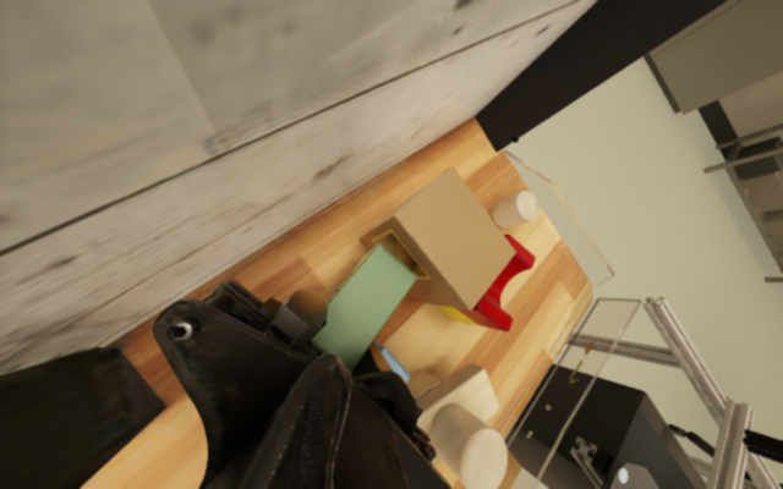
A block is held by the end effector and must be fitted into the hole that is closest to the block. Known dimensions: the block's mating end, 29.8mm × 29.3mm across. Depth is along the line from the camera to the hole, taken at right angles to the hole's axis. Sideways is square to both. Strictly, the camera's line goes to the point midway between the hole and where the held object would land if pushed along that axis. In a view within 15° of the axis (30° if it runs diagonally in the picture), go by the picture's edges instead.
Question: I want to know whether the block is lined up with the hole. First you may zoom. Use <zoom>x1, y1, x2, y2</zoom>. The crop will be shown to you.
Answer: <zoom>280, 200, 470, 390</zoom>
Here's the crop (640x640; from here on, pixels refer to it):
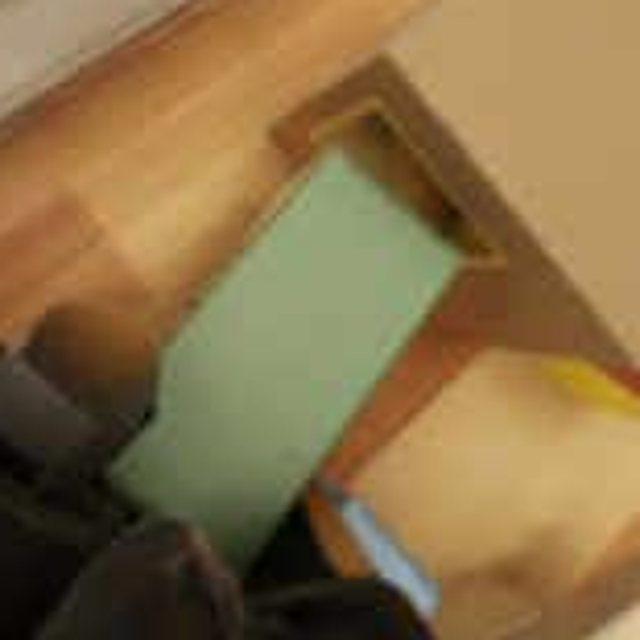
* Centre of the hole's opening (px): (400, 192)
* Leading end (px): (377, 211)
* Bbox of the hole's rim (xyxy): [317, 107, 498, 260]
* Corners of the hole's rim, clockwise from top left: (317, 138), (377, 107), (498, 256), (418, 260)
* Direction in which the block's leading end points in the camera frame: [0.59, -0.71, 0.38]
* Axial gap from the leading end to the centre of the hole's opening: 7 mm

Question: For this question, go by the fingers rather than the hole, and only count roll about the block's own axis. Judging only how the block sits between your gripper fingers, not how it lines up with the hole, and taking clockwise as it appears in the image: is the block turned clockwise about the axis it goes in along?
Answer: No

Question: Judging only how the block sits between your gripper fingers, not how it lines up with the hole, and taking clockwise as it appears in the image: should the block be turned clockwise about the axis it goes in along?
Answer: Yes

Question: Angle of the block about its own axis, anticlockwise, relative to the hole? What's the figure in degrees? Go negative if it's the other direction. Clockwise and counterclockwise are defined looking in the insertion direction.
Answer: 6

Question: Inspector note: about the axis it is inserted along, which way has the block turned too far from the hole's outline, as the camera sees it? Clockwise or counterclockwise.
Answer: counterclockwise

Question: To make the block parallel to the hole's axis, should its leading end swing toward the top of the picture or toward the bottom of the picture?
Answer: Down

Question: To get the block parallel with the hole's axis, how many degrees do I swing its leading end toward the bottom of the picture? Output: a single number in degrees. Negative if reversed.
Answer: 7

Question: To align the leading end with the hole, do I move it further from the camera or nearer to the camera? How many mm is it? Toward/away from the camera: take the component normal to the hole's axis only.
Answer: Further, 3 mm
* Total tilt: 7°
